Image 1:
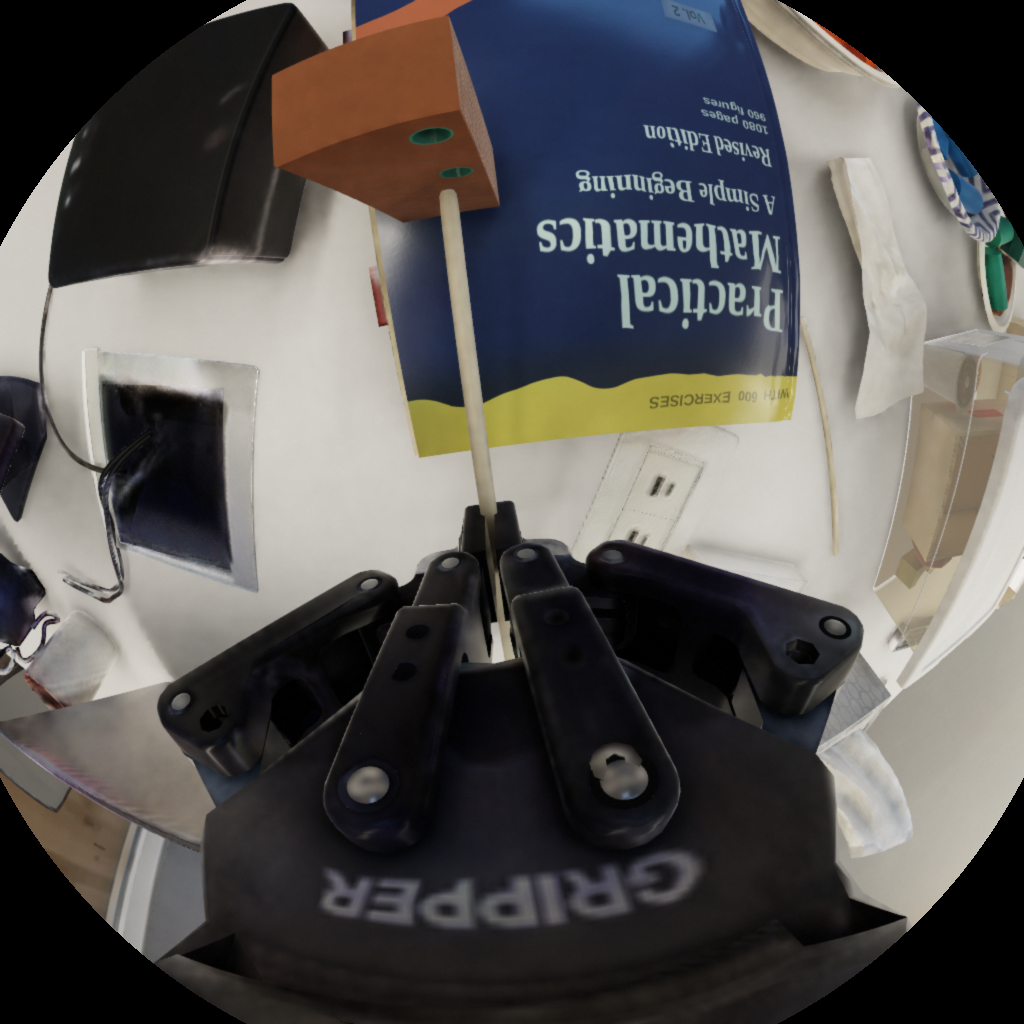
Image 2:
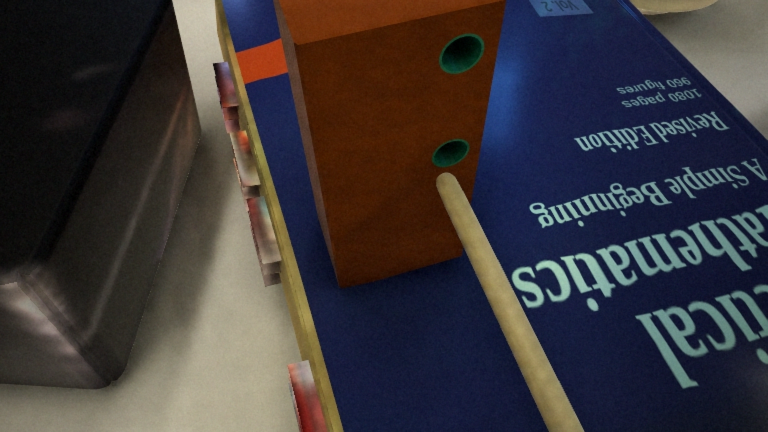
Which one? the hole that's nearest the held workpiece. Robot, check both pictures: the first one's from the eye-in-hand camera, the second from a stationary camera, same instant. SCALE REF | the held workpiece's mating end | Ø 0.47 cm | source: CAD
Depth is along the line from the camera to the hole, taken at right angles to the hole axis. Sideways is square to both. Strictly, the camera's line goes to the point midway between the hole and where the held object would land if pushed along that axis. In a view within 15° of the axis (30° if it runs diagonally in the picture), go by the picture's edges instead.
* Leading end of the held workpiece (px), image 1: [447, 191]
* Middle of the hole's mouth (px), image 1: [456, 172]
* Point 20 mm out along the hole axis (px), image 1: [465, 244]
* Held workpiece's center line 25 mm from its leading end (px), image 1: [457, 281]
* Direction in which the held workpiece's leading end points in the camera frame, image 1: [-0.10, -0.87, -0.49]
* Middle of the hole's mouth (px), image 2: [450, 153]
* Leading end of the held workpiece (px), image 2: [443, 177]
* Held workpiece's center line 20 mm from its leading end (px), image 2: [481, 255]
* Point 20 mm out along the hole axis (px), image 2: [488, 228]
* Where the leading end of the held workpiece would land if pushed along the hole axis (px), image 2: [436, 163]
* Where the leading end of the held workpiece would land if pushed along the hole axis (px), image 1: [445, 176]
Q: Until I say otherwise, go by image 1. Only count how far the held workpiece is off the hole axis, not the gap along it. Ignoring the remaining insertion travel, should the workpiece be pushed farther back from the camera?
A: No.
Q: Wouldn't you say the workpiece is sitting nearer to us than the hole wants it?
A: No
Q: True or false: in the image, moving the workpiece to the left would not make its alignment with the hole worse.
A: False
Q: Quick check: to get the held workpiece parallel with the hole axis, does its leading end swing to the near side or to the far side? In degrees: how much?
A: 1 deg to the near side
